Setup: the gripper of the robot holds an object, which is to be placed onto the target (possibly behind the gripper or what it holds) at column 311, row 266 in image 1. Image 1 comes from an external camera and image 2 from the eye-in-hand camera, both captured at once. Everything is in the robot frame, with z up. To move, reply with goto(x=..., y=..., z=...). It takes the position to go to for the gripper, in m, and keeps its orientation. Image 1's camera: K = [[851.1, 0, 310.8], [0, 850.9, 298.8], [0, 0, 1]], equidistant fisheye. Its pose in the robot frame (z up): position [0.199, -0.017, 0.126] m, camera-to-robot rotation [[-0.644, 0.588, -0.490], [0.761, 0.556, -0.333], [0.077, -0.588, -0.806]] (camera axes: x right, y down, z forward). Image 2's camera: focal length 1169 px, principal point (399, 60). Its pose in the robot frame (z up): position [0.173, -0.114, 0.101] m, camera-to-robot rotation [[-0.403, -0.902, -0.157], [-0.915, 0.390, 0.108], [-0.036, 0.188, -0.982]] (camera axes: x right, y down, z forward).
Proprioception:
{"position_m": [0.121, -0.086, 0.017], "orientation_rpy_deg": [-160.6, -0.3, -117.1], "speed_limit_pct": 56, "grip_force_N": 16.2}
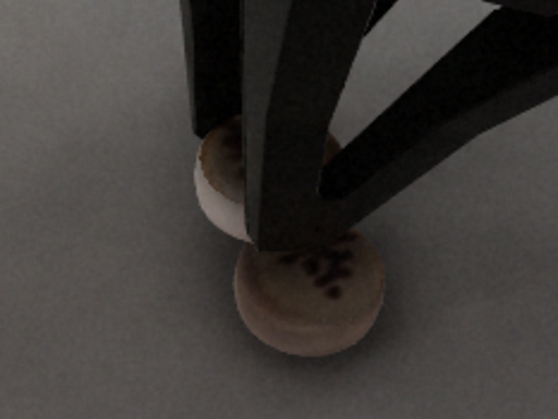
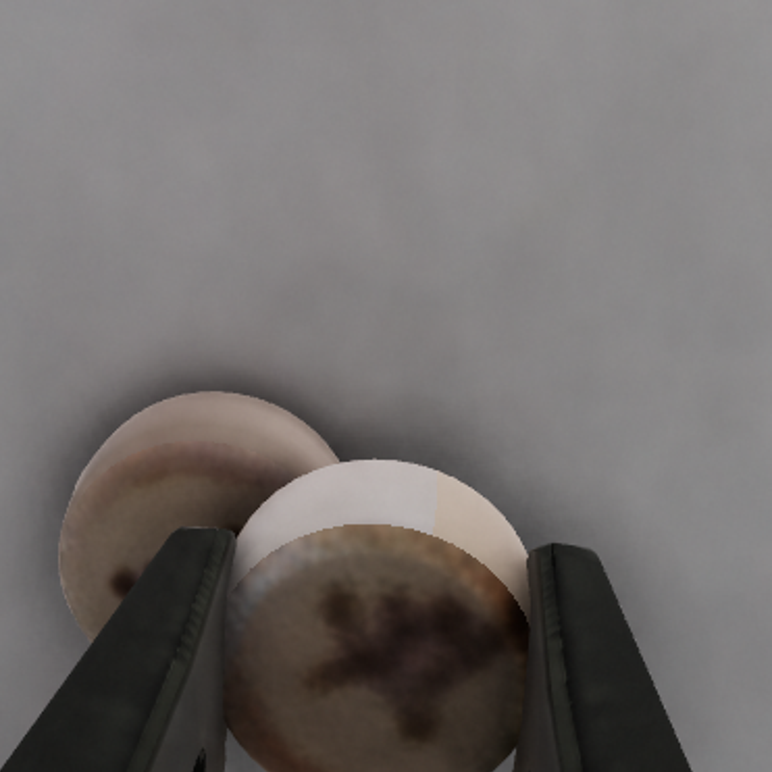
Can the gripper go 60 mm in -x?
goto(x=0.061, y=-0.086, z=0.017)
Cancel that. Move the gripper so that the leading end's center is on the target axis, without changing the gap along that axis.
goto(x=0.126, y=-0.071, z=0.017)
